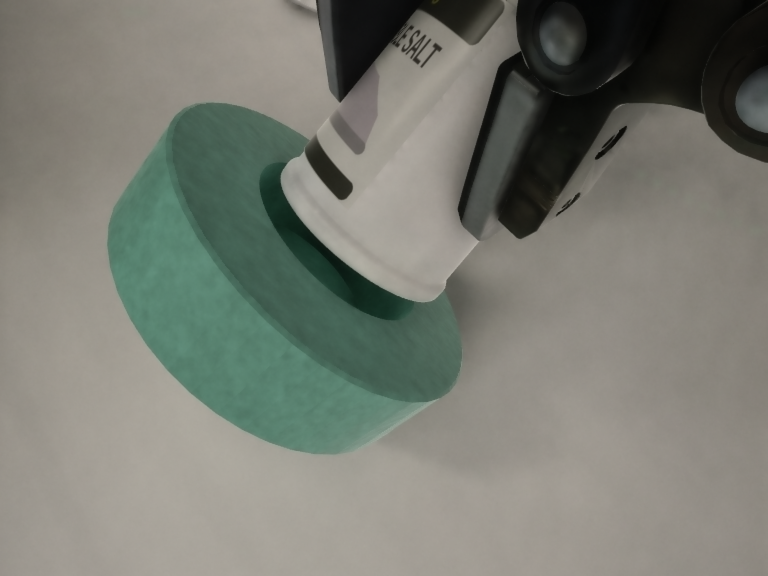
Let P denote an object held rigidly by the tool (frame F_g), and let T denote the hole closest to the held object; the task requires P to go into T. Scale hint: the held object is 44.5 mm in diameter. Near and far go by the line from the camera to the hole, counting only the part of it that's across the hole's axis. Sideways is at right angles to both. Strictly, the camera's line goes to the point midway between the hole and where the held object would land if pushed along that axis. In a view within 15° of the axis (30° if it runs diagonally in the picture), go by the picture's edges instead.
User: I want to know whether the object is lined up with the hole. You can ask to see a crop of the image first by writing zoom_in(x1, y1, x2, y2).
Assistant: zoom_in(210, 60, 630, 480)
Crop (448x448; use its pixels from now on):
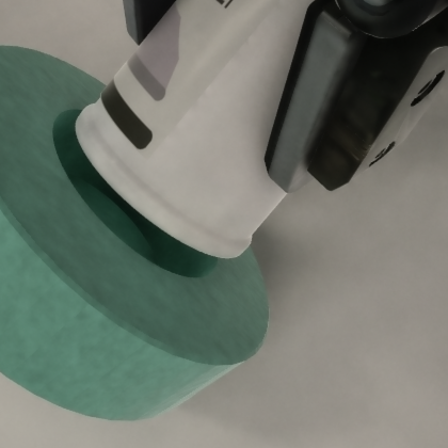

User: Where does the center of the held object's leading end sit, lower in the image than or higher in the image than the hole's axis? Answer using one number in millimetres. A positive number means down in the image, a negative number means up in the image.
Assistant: 2.1

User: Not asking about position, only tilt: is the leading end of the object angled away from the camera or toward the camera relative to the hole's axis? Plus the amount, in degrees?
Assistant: toward, 5°

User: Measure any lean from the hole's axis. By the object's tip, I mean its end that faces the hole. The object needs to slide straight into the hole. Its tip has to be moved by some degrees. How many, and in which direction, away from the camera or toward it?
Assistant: 5 degrees, away from the camera.

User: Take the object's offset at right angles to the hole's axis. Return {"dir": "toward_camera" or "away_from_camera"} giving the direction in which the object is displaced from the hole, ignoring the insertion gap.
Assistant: {"dir": "away_from_camera"}

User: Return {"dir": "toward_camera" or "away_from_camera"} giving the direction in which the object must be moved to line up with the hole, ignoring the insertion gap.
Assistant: {"dir": "toward_camera"}
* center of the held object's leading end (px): [161, 187]
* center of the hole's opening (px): [144, 190]
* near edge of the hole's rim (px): [105, 225]
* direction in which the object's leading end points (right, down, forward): [-0.64, 0.69, 0.34]
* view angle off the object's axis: 73°
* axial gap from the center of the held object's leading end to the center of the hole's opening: 2.4 mm
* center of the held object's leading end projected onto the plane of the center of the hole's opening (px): [154, 194]
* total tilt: 7°
